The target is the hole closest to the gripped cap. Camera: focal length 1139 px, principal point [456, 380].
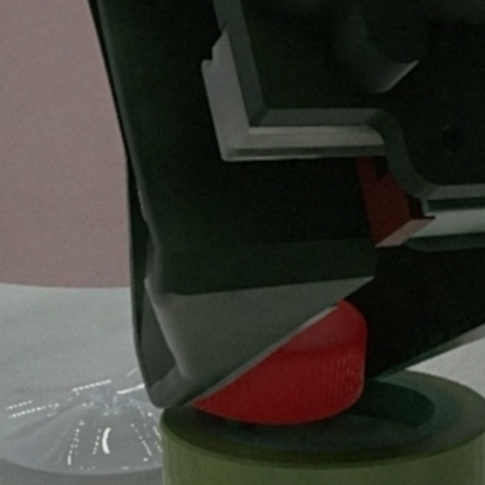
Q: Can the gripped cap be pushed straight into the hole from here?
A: Not yet. Tilt the gripped cap's top 5 degrees left and 10 degrees farther from the camera, pivoting on its lower end. Shift the gripped cap 10.0 mm right and 3.7 mm closer to the camera. Then guide it straight in.
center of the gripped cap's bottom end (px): [266, 377]
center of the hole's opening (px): [329, 407]
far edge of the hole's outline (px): [326, 378]
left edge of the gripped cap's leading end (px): [168, 371]
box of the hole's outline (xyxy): [221, 378, 435, 442]
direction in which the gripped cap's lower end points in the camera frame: [-0.13, 0.89, 0.43]
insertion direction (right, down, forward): [-0.02, 0.96, 0.28]
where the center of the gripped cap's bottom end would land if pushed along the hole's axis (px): [267, 402]
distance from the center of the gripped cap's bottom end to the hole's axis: 10.7 mm
